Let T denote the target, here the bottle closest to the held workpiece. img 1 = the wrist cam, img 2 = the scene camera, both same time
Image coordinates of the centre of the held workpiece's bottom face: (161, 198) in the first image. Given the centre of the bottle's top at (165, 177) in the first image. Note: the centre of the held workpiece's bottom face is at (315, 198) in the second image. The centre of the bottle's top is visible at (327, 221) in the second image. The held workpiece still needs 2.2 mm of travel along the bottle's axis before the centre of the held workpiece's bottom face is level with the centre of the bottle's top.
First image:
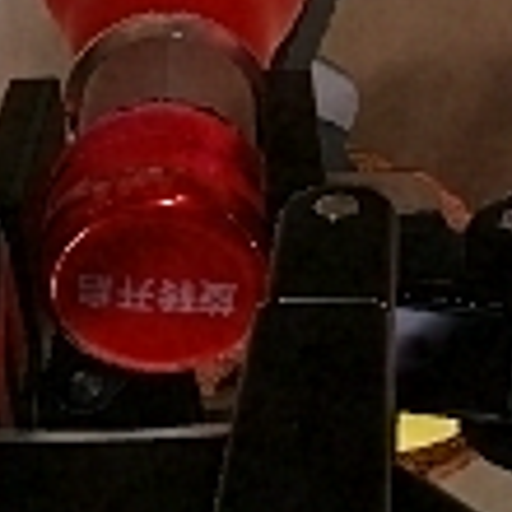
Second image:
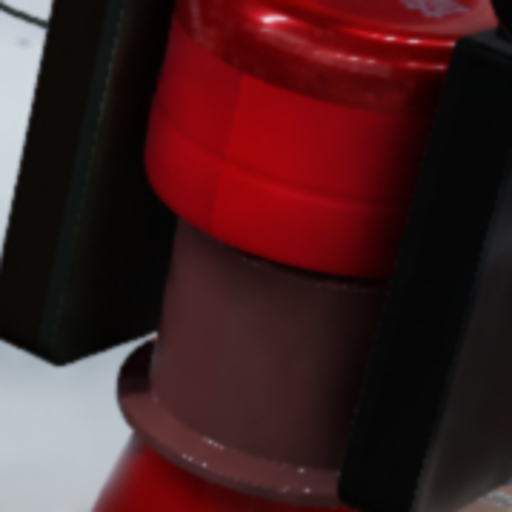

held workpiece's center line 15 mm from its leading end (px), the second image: (353, 23)
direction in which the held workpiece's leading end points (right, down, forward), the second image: [-0.24, 0.83, 0.51]
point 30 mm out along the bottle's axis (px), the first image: (160, 334)
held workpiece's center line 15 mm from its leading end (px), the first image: (158, 272)
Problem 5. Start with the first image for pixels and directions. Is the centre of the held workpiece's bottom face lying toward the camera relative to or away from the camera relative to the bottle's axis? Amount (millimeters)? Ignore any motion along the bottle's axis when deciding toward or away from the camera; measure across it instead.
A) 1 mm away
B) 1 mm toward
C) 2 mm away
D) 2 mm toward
C
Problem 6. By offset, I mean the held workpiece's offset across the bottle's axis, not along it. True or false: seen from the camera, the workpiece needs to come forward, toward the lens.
True
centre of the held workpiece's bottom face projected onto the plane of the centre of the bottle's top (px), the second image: (310, 223)
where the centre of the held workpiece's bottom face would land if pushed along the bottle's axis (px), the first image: (161, 188)
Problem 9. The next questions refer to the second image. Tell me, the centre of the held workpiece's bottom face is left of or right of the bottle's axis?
left
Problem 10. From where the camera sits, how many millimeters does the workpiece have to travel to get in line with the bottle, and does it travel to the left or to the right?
1 mm, to the right
